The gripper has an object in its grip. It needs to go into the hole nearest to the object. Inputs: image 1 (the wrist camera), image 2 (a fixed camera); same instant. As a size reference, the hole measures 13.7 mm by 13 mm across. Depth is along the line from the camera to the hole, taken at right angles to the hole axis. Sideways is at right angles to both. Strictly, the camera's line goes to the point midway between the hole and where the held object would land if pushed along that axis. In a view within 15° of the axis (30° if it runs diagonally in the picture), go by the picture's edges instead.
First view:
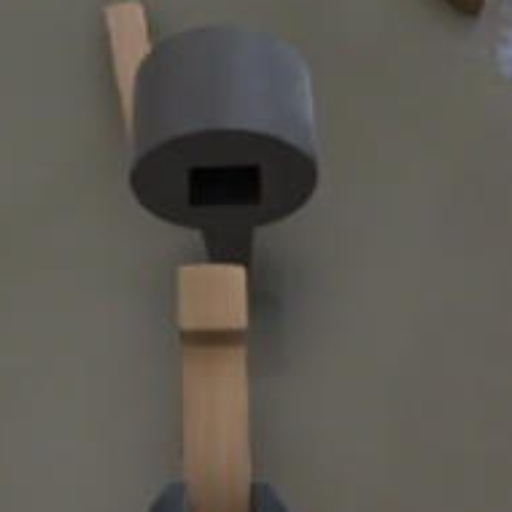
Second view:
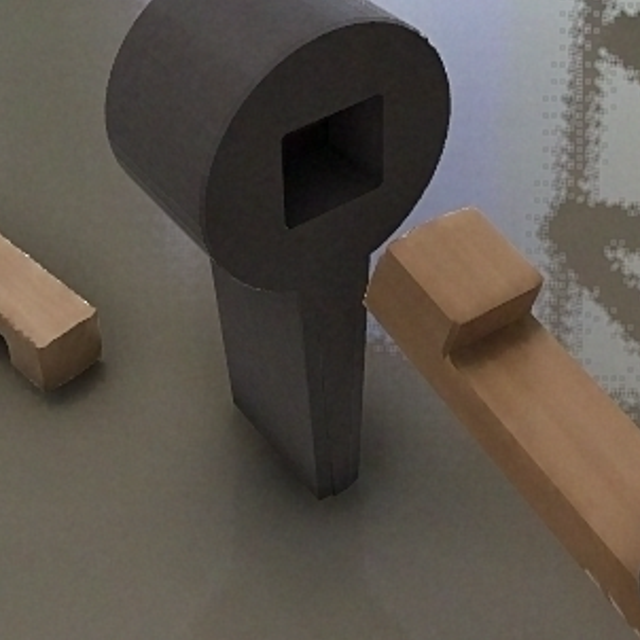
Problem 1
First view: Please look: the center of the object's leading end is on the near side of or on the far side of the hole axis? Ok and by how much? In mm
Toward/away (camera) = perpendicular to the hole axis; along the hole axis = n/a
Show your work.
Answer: The first view: leading end at (211, 265), hole at (224, 186)
The second view: leading end at (410, 247), hole at (334, 162)
Let g be the gap along the axis, d the offset away from the first view's camera, and s the offset to the right in the first view
s ≈ -2.5 mm
In the first view it looks 13.4 mm out along the axis: 0.84 g + 0.54 d + 0.01 s = 13.4
In the second view it looks 2.0 mm across the axis (down is positive): 0.66 d - 0.75 s = 2.0
Solving: g = 15.9 mm, d = 0.2 mm
Answer: 0.2 mm to the far side
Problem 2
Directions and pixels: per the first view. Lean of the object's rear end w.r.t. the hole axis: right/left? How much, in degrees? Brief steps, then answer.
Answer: Leading end at (211, 265)
30 mm back along its center line: (215, 442)
If it were straight, that would be at (214, 439)
The difference has a component of 0.9 px right
At about 6.24 px/mm, that's 0.9 / 6.24 = 0.1 mm
Its rear end leans asin(0.1 / 30) = 0° that way
Answer: 0°
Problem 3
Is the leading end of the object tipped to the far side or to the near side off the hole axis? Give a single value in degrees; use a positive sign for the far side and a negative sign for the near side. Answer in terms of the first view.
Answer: -14
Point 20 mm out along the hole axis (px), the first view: (226, 286)
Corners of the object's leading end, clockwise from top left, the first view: (177, 259), (245, 258), (242, 270), (180, 272)
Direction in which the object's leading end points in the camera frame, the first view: [-0.03, -0.99, 0.17]
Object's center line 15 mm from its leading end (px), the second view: (513, 361)
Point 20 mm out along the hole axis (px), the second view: (458, 259)
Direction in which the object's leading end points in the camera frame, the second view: [-0.51, -0.62, 0.60]
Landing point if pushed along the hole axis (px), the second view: (315, 170)
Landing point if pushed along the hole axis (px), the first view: (210, 187)
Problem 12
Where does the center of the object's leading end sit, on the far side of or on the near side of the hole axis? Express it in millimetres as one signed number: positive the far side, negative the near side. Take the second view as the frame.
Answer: -1.5
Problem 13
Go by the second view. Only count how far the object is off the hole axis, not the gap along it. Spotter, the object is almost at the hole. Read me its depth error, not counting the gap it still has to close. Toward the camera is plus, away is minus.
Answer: +1.5 mm
